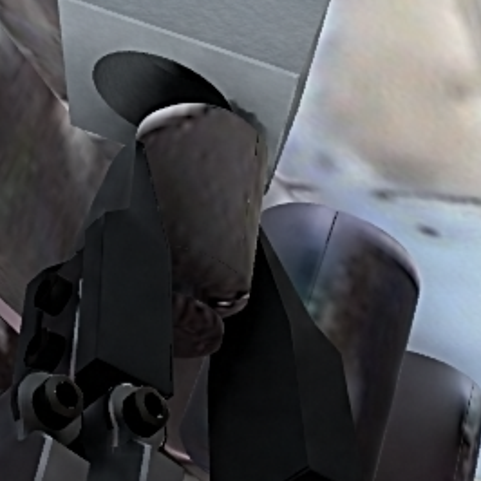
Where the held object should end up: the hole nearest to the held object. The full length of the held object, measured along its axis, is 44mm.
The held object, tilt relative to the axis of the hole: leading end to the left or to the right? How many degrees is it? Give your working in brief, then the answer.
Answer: Leading end at [204, 138]
30 mm back along its center line: [175, 267]
If it were straight, that would be at [147, 269]
The difference has a component of 24.8 px to the right
At about 5.57 px/mm, that's 24.8 / 5.57 = 4.5 mm
Its back end leans asin(4.5 / 30) = 9° that way, so its leading end points to the left
Answer: Left, 9°
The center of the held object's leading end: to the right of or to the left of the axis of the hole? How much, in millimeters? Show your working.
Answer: Leading end at [204, 138], hole at [162, 100]
Gap along the axis ≈ 4.7 mm
Pushed straight in, it lands at [212, 119]
Its miss has a component of 53.4 px to the right
Scale that way ≈ 4.91 px/mm
Offset = 53.4 / 4.91 = 10.9 mm
Answer: Right, 10.9 mm
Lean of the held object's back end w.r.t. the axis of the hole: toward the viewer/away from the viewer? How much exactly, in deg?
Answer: Toward, 9°
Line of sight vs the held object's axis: 52°
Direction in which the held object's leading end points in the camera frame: [0.19, -0.72, 0.66]
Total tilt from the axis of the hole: 12°
